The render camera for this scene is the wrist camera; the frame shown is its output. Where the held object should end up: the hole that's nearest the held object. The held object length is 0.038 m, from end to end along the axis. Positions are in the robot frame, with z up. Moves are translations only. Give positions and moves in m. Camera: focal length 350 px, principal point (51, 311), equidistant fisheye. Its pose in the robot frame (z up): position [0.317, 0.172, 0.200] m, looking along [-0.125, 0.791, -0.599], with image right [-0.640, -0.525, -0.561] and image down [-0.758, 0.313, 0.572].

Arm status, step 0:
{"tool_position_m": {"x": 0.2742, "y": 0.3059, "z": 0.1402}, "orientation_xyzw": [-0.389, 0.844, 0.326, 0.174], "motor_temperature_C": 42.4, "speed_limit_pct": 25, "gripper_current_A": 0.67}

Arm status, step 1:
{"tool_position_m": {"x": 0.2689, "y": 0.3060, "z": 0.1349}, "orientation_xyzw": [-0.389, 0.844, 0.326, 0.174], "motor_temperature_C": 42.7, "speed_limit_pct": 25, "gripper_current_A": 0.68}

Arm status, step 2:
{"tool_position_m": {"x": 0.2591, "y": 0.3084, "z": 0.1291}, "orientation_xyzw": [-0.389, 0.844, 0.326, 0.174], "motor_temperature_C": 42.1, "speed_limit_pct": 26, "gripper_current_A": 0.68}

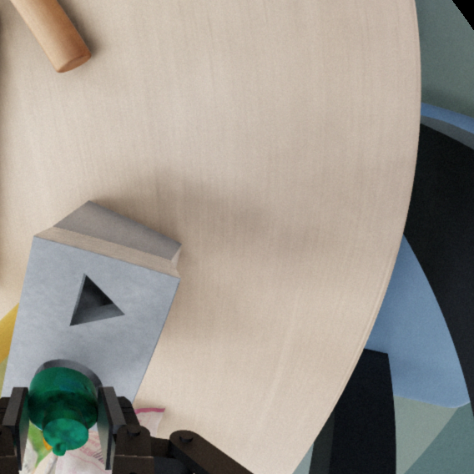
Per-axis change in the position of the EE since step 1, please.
{"x": -0.0098, "y": 0.0024, "z": -0.0058}
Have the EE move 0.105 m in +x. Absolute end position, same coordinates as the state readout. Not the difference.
{"x": 0.3641, "y": 0.3084, "z": 0.1291}
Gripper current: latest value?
0.68 A
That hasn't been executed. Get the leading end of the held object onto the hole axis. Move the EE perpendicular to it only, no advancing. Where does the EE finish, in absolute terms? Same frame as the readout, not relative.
{"x": 0.2549, "y": 0.3109, "z": 0.1306}
